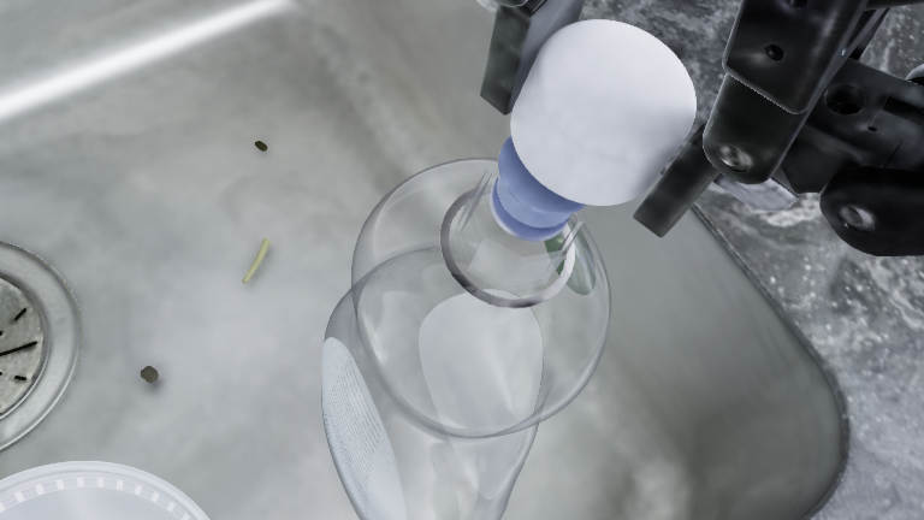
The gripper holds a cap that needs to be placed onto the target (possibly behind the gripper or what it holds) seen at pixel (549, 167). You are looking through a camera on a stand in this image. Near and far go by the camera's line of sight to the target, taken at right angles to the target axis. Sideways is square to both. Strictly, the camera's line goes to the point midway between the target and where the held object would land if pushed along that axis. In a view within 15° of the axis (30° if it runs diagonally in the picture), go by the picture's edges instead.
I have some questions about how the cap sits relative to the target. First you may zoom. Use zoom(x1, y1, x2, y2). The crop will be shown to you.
zoom(450, 0, 730, 280)
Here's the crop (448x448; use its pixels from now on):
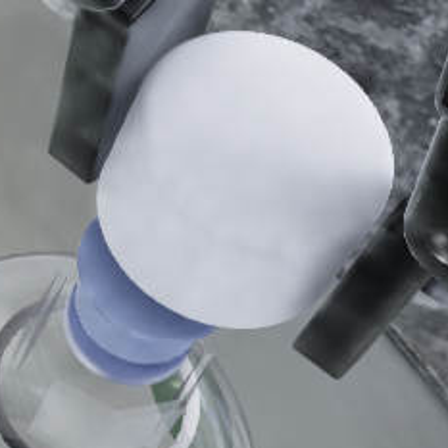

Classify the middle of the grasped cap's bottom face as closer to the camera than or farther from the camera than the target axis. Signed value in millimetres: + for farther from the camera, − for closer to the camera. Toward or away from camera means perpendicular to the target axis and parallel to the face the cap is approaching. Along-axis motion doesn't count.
+9.8

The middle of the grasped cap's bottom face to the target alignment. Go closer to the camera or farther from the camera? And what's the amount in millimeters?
9.8 mm closer

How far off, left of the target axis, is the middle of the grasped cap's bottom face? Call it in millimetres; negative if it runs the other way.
-3.5

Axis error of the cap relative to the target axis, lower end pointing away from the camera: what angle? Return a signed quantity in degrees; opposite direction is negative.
-1

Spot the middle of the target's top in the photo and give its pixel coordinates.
(159, 267)

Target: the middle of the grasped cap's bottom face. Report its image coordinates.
(219, 219)

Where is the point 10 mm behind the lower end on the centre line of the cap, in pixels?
(246, 171)

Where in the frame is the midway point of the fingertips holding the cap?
(225, 211)

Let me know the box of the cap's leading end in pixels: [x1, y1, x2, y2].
[96, 116, 339, 329]

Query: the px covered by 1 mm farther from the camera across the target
6.6

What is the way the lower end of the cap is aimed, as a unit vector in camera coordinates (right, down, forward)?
[-0.20, 0.44, 0.88]

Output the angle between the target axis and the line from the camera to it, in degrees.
36

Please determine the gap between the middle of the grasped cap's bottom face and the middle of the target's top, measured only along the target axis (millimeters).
1.7

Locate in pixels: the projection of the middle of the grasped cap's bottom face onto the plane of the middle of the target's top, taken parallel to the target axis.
(215, 226)

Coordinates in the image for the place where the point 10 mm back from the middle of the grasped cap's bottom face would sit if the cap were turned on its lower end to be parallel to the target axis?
(246, 172)

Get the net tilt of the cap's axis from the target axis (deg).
1
